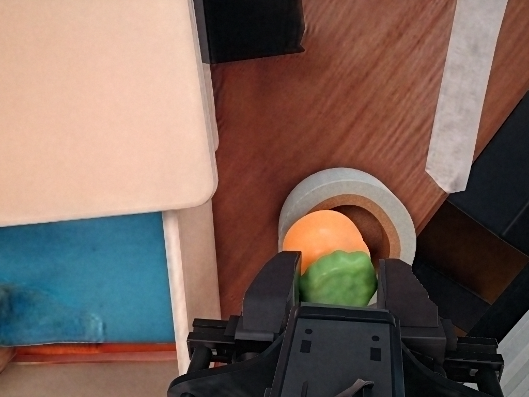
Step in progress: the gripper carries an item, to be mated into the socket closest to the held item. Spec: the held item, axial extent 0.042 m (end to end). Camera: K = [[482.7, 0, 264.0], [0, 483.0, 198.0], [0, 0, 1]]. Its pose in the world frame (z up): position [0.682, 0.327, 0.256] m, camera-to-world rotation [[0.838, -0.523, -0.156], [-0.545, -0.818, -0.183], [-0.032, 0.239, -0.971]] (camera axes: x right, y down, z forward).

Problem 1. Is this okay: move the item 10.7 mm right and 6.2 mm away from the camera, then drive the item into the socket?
Not yet. Swing the item's back end 2° left and 7° toward the camera, pivoting on its leading end. Then make that move, and push it straight in.

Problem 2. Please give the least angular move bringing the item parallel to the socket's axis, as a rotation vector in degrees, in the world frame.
[-8, 0, 0]

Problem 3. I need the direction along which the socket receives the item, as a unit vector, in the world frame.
[0.00, 0.00, -1.00]

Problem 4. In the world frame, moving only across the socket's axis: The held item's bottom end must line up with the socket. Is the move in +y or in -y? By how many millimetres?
8.6 mm -y
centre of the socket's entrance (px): [347, 246]
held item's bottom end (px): [323, 247]
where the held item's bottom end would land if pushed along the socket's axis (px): [322, 241]
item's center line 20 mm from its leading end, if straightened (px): [327, 263]
